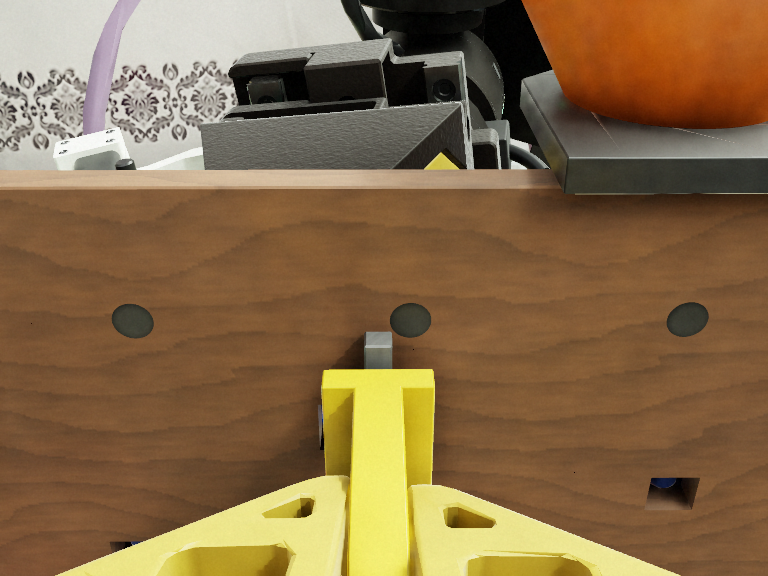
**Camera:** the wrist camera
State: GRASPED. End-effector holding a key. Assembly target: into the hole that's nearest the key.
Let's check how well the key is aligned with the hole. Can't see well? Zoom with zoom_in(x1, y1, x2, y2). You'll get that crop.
zoom_in(90, 126, 540, 576)
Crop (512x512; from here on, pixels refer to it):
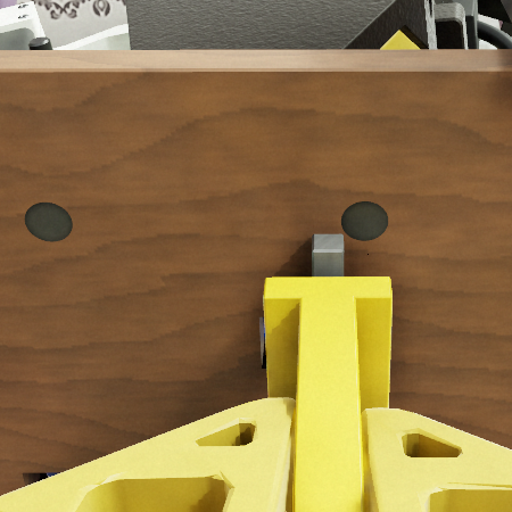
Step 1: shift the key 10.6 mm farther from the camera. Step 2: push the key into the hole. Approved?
Yes. It's already straight, so go ahead.
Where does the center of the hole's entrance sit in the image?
(326, 342)
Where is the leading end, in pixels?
(328, 283)
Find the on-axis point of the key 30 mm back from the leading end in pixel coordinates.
(328, 455)
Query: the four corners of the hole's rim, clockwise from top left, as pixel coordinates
(259, 317), (391, 317), (389, 366), (262, 367)
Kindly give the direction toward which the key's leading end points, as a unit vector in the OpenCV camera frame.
[-0.01, -0.50, 0.86]
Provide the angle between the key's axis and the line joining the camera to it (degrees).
36°
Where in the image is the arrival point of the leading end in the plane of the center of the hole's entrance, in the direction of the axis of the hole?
(328, 280)
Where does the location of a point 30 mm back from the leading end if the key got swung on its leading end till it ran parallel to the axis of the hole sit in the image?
(328, 458)
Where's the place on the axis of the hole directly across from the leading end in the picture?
(325, 345)
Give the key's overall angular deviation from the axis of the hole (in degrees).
1°
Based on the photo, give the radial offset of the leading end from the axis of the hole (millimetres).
10.6 mm
